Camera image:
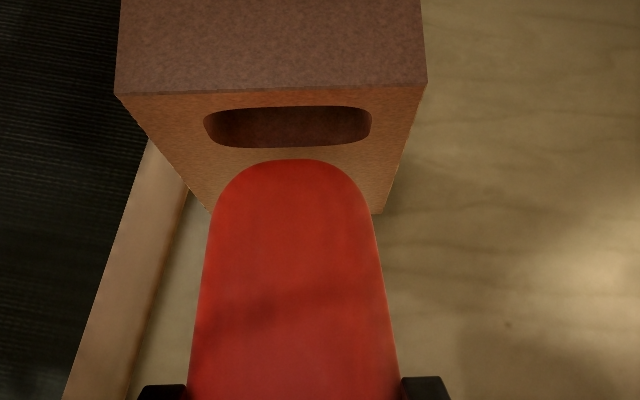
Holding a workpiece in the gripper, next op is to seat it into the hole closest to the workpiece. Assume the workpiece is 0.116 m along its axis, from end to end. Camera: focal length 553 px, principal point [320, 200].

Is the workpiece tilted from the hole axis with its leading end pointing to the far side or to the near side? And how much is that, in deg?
Far side, 13°
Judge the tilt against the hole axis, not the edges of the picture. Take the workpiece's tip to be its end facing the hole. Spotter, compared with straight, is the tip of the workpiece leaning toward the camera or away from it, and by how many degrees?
Away from the camera, 13°
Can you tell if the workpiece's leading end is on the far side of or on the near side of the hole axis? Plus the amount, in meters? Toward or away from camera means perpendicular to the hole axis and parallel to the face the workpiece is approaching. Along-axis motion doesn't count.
Far side, 0.0095 m
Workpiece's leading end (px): [291, 171]
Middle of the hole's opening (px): [288, 128]
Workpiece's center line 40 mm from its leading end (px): [293, 347]
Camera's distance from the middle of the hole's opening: 12.0 cm
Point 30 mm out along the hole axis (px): [290, 267]
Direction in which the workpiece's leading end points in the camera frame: [-0.04, -0.87, 0.49]
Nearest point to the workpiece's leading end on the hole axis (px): [289, 156]
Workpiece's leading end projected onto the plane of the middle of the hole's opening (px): [290, 145]
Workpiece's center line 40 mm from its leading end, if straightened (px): [293, 353]
